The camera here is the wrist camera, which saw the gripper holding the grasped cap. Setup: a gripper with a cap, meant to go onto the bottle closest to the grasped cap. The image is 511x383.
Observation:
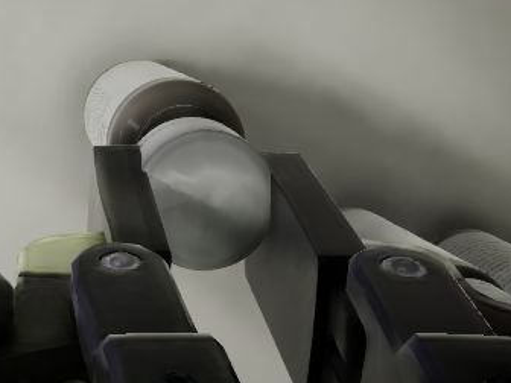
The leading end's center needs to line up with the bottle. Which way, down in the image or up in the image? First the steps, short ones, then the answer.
Leading end at (190,184), bottle at (187,156)
Gap along the axis ≈ 7.5 mm
Pushed straight on, it lands at (182,176)
Its miss has a component of 20.1 px down in the image
Scale that way ≈ 6.05 px/mm
Offset = 20.1 / 6.05 = 3.3 mm
Final answer: up
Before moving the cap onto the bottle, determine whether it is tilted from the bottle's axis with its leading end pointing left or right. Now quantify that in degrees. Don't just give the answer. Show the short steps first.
Leading end at (190,184)
10 mm back along its center line: (202,197)
If it were straight, that would be at (201,195)
The difference has a component of 0.4 px right
At about 6.72 px/mm, that's 0.4 / 6.72 = 0.1 mm
Its back end leans asin(0.1 / 10) = 1° that way, so its leading end points left
Final answer: left, 1°
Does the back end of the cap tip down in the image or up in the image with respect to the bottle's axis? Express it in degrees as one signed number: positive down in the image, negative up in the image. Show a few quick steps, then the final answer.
Leading end at (190,184)
10 mm back along its center line: (202,197)
If it were straight, that would be at (201,195)
The difference has a component of 1.6 px down in the image
At about 6.68 px/mm, that's 1.6 / 6.68 = 0.2 mm
Its back end leans asin(0.2 / 10) = 1° that way, so its leading end points up in the image
Final answer: 1
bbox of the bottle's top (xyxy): [139, 107, 236, 205]
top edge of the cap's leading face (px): (191,116)
